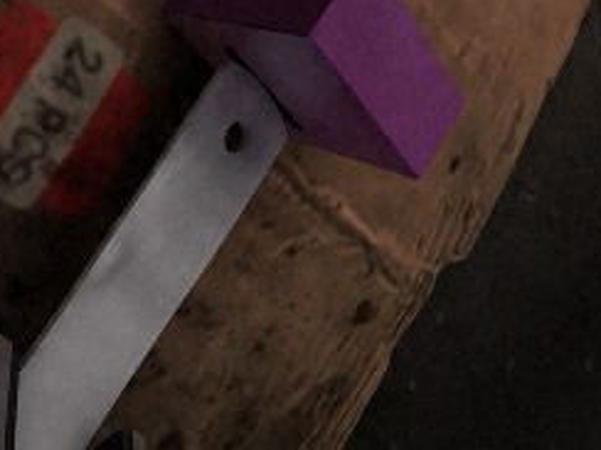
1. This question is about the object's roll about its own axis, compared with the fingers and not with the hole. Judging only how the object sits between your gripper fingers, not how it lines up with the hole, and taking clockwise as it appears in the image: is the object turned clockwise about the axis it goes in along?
Yes
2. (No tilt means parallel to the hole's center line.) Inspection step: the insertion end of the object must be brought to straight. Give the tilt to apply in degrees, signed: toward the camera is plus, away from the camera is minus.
5°
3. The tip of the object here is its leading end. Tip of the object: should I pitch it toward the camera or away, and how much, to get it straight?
Toward, 5°
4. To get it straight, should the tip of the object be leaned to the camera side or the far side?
Lean it 5° to the camera side.
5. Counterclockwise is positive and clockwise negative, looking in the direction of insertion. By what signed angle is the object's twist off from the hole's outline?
-5°
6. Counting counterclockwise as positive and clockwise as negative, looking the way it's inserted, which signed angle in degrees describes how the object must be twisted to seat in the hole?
5°
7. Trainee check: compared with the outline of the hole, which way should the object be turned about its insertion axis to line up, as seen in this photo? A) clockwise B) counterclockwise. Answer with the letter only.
B
